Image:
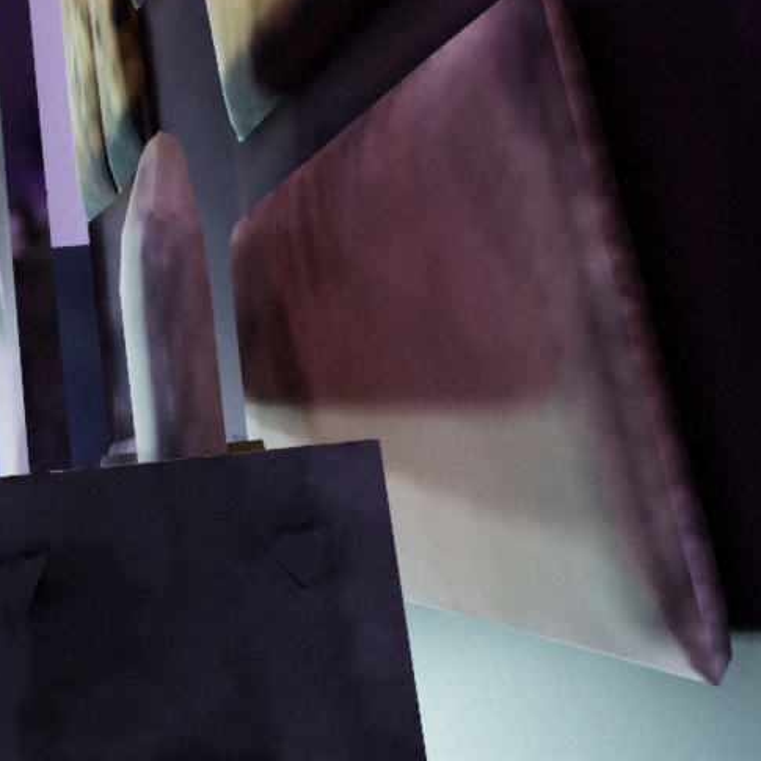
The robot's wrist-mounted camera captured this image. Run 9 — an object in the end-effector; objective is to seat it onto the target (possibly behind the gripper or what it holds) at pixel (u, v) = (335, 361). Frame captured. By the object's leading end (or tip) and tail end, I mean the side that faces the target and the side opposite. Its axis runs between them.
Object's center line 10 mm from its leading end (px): (166, 377)
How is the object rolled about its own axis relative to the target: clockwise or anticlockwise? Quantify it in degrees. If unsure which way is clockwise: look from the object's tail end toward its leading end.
Clockwise, 21 degrees
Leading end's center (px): (212, 372)
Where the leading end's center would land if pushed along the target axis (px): (320, 360)
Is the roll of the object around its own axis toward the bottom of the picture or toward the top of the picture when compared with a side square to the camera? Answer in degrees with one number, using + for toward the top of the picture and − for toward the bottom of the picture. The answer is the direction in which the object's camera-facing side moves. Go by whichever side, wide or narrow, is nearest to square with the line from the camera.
-18
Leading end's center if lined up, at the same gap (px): (223, 374)
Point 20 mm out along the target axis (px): (246, 371)
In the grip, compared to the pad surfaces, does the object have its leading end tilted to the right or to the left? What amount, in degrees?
Right, 90 degrees
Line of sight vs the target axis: 67 degrees
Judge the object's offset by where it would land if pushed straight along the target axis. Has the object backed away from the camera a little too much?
Yes
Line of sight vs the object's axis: 89 degrees
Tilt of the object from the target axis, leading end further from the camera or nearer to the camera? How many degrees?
Nearer, 15 degrees
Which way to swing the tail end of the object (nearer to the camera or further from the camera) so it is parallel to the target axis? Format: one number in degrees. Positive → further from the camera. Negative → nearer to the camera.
-15
